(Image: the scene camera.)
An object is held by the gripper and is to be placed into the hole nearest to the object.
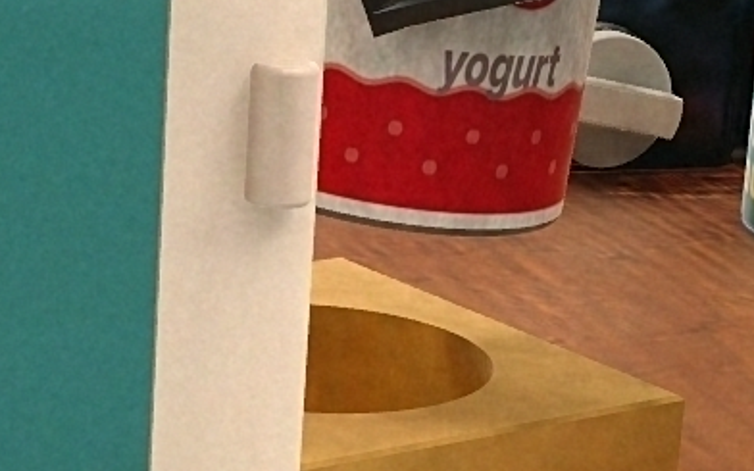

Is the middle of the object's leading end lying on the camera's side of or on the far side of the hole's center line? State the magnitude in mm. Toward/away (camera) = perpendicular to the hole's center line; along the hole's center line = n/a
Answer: 2 mm to the camera's side
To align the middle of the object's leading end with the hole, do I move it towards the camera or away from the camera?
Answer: Away
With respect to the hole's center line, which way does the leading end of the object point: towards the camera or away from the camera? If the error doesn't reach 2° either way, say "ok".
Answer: ok
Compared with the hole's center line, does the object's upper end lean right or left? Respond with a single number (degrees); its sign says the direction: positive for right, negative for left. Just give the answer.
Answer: +5
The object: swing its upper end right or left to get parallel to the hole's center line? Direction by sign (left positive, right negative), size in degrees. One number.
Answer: +5
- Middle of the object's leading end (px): [395, 192]
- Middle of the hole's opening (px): [310, 355]
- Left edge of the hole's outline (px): [128, 343]
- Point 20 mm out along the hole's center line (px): [319, 212]
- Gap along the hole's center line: 24 mm
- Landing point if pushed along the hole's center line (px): [382, 364]
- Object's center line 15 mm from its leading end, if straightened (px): [402, 81]
